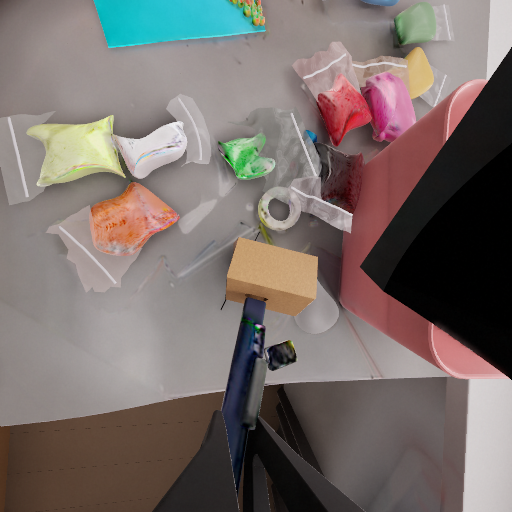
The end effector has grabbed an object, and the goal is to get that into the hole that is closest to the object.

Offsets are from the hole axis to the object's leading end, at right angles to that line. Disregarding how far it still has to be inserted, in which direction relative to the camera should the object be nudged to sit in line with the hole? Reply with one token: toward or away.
away
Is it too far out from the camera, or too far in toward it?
Too far in toward the camera, 3.2 mm.
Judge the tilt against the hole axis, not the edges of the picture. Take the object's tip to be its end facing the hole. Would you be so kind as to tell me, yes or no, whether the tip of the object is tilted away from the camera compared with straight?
Yes
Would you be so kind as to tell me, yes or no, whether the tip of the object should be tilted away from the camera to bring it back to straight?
No
